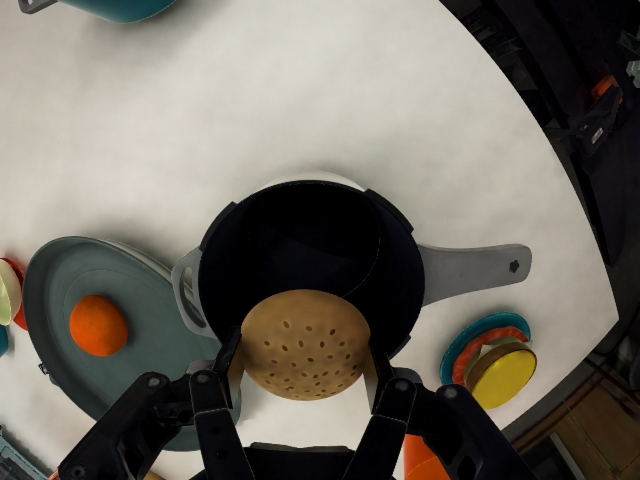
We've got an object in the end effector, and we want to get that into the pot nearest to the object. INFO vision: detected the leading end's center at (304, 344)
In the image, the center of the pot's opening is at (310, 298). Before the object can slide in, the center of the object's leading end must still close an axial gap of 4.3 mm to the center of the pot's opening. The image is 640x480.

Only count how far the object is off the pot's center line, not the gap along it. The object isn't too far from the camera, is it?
Yes, it is.
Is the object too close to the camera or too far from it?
Too far
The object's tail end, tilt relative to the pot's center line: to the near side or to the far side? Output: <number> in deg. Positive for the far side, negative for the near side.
4.8
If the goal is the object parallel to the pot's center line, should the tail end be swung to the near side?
yes
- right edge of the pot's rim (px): (420, 302)
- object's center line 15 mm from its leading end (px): (303, 364)
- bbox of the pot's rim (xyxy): [201, 183, 421, 380]
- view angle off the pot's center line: 28.5°
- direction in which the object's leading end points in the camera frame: [0.02, -0.38, 0.92]
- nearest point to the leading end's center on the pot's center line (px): (310, 302)
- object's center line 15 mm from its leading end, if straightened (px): (303, 363)
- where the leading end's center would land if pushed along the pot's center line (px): (305, 339)
